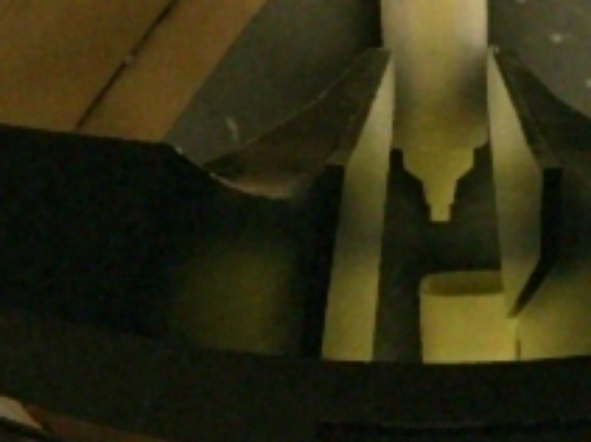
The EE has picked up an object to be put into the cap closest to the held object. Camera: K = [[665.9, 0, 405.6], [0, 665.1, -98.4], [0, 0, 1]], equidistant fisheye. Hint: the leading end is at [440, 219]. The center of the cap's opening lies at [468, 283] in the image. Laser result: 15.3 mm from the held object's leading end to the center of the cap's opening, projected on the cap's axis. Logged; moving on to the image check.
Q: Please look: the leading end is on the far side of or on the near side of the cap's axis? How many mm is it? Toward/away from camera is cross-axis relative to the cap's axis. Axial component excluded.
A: far side, 6.3 mm
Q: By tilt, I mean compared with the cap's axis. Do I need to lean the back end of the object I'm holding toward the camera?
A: No.
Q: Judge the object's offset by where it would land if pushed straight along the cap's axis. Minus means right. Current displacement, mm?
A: 6.6 mm
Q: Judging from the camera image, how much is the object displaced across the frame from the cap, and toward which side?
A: 6.6 mm toward the left
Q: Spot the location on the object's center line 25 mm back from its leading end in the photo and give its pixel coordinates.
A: [437, 129]
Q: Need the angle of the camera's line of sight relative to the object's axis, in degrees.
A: 59.3°
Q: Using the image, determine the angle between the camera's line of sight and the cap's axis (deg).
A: 64.9°
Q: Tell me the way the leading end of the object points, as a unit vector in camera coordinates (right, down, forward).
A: [0.04, 1.00, 0.06]
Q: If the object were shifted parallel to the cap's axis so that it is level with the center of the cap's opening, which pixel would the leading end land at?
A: [441, 273]
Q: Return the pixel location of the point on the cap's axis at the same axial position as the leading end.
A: [467, 227]
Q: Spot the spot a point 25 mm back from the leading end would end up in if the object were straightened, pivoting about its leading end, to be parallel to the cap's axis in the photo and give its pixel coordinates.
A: [436, 123]
